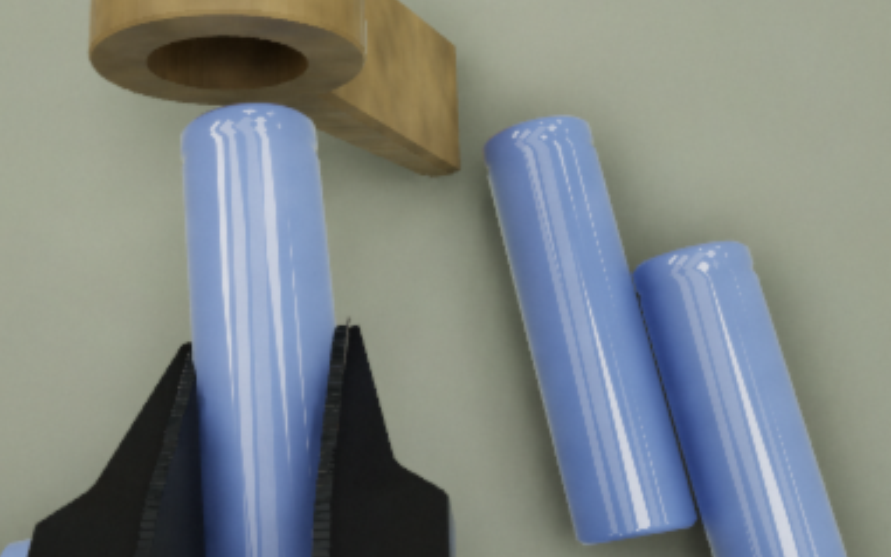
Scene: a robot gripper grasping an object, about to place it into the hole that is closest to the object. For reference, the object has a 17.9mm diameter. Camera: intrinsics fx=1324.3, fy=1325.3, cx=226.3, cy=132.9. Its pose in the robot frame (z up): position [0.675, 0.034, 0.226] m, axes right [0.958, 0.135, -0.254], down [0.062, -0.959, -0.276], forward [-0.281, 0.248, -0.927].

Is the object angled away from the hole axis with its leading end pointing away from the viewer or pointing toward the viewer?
away
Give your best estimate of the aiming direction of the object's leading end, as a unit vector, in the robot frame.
[-0.24, 0.96, -0.13]
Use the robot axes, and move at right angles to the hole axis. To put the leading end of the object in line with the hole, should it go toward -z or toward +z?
+z
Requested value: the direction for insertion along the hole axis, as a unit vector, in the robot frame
[-0.13, 0.99, 0.00]
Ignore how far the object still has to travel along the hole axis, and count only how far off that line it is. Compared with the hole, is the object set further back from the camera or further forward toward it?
Further back
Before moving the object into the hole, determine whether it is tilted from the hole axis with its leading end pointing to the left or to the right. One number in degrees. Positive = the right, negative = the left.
-4
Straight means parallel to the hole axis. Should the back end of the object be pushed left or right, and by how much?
Left, 4°
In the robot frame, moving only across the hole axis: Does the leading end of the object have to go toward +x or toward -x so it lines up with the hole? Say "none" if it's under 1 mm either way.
-x
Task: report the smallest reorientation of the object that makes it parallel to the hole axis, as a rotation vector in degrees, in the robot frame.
[7, 1, -7]
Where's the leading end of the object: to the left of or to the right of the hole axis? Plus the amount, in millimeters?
2.8 mm right
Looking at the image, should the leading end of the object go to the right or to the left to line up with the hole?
left
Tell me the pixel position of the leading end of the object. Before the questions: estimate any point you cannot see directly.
[247, 129]
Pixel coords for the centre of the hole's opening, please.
[227, 64]
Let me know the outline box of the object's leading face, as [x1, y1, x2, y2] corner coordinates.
[179, 98, 314, 157]
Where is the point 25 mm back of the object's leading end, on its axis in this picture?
[261, 310]
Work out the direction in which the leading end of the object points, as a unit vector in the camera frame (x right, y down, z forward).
[-0.07, -0.90, 0.42]
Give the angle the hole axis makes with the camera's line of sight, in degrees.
71
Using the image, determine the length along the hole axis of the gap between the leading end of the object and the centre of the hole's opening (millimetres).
8.3
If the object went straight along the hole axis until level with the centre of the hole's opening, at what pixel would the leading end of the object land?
[247, 69]
